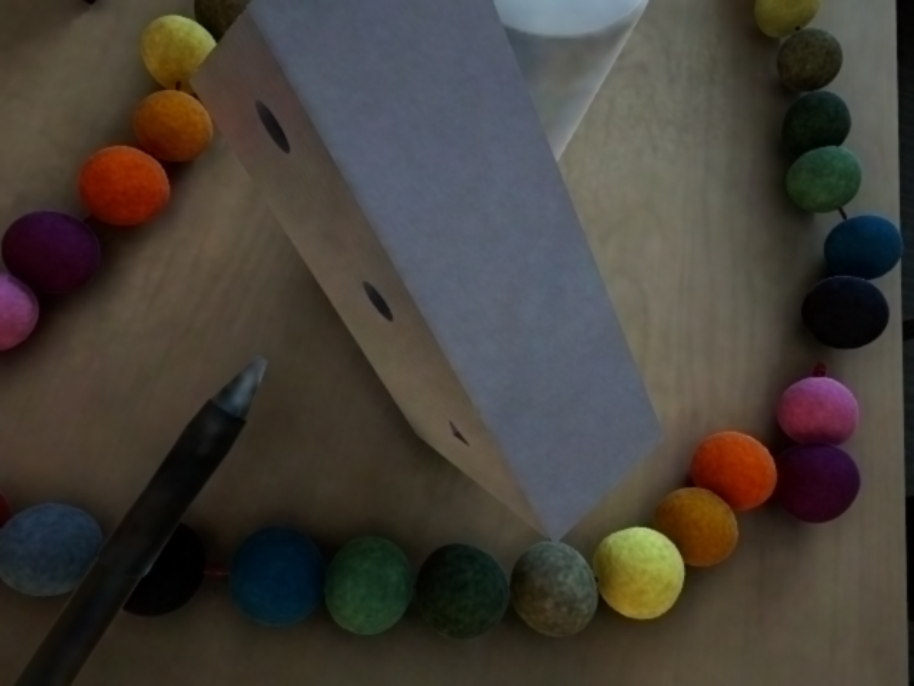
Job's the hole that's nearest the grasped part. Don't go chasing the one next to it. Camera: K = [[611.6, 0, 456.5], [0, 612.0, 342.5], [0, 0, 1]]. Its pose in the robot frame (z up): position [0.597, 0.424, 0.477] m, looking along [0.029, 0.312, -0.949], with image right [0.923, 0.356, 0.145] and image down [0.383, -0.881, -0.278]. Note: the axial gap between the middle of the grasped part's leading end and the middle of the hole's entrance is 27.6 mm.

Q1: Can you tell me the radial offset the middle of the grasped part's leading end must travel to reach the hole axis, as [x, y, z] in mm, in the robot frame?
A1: [3.8, -2.1, -0.4]
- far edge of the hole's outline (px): x=373, y=304
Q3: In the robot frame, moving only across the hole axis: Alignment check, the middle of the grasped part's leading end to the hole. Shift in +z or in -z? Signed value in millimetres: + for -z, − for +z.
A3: 0
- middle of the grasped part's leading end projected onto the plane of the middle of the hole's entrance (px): x=366, y=286
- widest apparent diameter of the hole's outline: 50 px
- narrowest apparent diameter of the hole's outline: 11 px
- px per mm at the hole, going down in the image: 4.4
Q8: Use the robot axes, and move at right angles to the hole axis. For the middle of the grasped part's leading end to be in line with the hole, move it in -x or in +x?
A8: +x
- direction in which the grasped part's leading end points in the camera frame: [0.53, -0.84, 0.13]
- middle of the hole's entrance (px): x=377, y=301
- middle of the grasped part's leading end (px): x=263, y=358
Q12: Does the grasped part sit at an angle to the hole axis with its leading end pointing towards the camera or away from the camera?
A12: towards
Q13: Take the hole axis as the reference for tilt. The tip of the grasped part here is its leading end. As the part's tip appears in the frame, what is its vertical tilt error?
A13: Tip tilted up
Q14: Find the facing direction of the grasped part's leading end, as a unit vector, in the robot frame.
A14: [0.17, 0.97, 0.19]
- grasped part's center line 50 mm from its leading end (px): x=124, y=564
